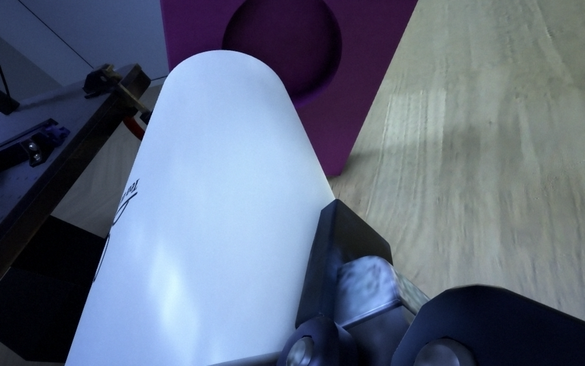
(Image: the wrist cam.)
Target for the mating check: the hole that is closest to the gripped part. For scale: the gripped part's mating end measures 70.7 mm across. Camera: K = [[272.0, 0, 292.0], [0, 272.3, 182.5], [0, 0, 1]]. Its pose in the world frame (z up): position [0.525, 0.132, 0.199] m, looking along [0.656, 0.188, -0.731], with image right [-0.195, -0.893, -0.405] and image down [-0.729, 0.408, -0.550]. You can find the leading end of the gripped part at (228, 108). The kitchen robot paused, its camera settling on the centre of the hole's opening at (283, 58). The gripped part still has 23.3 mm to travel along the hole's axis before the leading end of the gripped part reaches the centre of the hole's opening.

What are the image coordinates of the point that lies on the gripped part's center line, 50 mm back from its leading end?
(232, 176)
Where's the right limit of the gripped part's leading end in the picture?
(287, 97)
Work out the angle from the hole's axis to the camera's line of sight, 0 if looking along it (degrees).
25 degrees
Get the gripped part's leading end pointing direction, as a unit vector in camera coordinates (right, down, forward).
[-0.17, -0.77, 0.61]
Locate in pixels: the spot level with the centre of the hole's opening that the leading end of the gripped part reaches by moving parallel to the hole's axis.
(227, 88)
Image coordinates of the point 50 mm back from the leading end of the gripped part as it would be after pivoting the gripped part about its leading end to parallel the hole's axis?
(233, 171)
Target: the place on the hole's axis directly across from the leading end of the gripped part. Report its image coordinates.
(291, 77)
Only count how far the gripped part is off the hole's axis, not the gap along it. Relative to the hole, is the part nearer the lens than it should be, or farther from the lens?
Farther
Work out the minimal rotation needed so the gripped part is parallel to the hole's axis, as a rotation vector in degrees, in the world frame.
[0, 3, 3]
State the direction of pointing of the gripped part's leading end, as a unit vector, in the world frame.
[1.00, -0.05, 0.05]
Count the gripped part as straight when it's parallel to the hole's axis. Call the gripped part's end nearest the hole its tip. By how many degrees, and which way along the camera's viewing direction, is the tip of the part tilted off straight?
3° toward the camera
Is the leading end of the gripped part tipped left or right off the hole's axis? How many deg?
Right, 2 degrees
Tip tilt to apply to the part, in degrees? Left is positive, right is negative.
+2°
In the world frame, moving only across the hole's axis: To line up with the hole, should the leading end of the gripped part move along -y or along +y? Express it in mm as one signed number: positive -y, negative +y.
39
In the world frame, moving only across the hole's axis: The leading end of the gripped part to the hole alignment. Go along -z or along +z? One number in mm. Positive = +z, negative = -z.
-1
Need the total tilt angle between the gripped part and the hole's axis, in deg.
4 degrees
